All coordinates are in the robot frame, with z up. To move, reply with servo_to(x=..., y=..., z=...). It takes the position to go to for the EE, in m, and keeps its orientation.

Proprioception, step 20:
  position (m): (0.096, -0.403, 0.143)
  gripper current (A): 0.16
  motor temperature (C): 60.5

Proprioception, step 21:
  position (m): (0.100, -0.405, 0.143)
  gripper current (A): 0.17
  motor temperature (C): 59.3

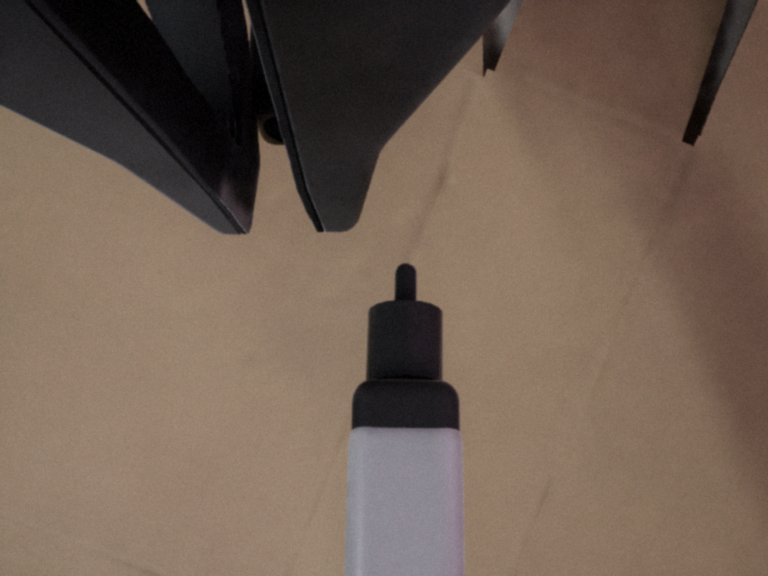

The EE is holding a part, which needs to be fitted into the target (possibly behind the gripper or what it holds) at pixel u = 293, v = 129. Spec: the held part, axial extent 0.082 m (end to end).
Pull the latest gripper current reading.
0.17 A

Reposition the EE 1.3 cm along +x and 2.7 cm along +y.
servo_to(x=0.113, y=-0.378, z=0.143)

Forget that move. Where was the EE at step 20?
(0.096, -0.403, 0.143)
